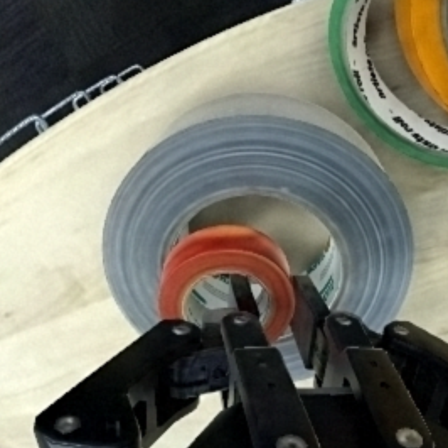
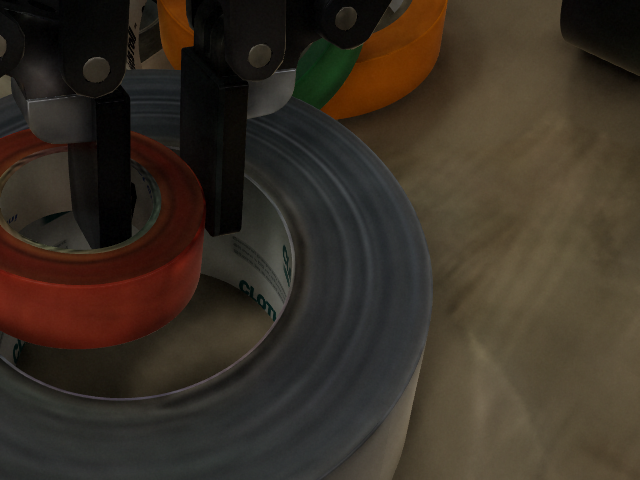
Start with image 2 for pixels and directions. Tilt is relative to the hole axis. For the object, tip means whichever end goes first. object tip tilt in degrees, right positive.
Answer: -9

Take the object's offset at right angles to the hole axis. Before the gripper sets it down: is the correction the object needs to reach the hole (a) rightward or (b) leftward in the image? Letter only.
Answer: a

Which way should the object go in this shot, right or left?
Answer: It should go right.

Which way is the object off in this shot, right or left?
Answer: It's off to the left.

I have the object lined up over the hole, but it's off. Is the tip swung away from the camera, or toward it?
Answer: Toward the camera.

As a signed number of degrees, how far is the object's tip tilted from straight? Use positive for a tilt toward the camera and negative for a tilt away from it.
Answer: +4°

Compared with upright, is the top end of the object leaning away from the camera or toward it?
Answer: away

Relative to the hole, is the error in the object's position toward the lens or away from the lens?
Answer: Toward the lens

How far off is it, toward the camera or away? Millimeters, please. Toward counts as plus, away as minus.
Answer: +2 mm
